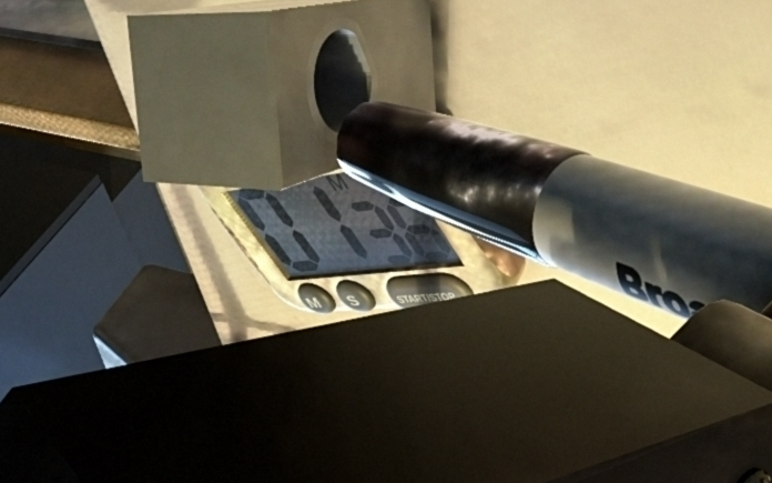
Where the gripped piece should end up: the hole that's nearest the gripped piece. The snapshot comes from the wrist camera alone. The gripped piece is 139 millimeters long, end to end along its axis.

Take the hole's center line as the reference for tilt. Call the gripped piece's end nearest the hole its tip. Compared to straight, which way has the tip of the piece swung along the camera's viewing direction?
Away from the camera

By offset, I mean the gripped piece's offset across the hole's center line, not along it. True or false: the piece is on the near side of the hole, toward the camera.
True

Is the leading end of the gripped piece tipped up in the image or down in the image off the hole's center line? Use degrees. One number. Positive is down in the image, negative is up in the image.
-10

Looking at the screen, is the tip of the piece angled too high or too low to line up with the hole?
Too high

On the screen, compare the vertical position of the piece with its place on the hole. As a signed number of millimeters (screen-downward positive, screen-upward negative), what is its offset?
+11.2 mm

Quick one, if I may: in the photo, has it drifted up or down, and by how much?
Down, 11.2 mm

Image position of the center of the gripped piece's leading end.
(366, 140)

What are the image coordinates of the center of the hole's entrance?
(343, 81)

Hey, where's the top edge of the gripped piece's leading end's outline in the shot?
(371, 99)

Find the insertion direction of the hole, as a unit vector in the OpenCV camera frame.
[-0.87, -0.03, 0.50]

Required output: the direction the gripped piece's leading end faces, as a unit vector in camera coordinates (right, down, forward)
[-0.66, -0.21, 0.73]

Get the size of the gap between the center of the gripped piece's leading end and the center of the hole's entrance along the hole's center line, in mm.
6.8 mm

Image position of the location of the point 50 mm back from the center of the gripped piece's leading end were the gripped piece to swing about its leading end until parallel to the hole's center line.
(617, 149)

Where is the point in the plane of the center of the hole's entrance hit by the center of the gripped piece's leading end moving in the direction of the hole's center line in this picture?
(336, 138)

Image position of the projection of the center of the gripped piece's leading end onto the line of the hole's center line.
(373, 81)
